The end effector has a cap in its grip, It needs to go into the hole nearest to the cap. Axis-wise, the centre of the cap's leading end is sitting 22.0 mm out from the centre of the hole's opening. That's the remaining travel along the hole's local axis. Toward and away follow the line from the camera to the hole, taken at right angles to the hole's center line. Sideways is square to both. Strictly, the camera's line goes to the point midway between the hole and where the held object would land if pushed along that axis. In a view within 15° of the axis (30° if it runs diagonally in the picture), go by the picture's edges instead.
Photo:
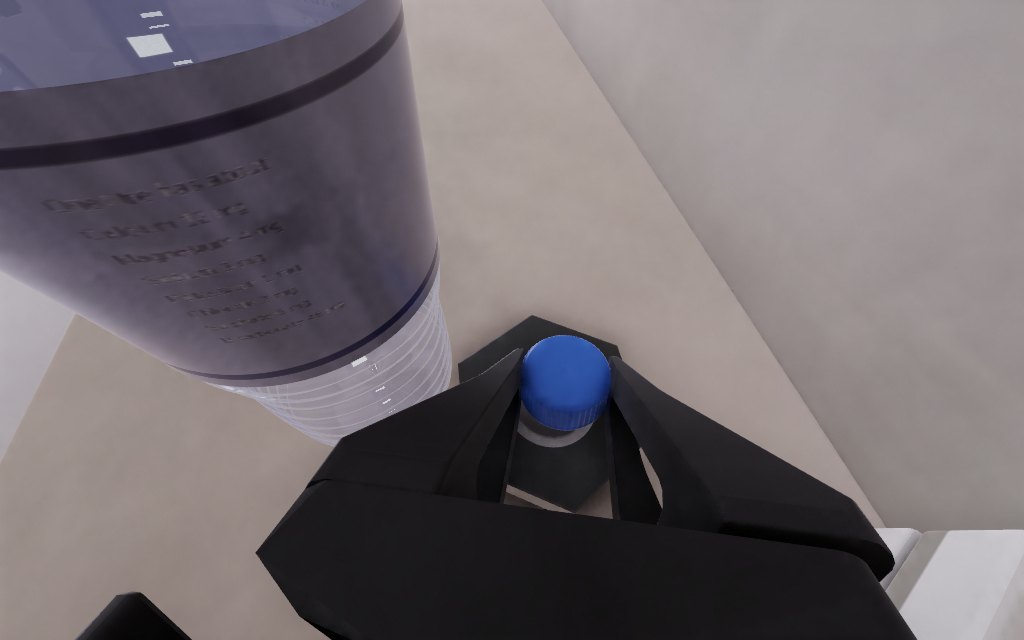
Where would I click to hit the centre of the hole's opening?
(550, 399)
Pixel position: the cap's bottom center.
(563, 389)
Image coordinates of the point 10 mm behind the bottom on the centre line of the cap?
(565, 374)
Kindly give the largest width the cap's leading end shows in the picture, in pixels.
88
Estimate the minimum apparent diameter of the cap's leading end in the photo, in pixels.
76
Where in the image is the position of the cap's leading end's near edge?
(544, 425)
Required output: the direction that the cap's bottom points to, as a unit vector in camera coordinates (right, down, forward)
[0.05, 0.63, 0.77]
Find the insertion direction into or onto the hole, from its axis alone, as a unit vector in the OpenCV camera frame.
[-0.07, 0.52, 0.85]
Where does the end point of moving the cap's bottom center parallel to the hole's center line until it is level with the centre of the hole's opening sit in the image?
(552, 409)
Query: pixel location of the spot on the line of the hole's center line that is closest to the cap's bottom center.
(560, 378)
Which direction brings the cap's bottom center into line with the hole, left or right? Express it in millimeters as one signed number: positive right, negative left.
-2.6
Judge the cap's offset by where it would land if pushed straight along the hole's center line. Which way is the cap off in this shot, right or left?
It's off to the right.
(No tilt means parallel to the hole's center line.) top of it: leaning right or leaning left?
left
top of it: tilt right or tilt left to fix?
right
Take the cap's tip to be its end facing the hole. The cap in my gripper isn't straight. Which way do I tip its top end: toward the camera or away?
Toward the camera.
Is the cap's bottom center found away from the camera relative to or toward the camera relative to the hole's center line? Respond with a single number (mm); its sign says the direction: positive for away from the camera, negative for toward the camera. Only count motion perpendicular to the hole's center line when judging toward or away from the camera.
-3.2
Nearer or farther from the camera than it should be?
nearer
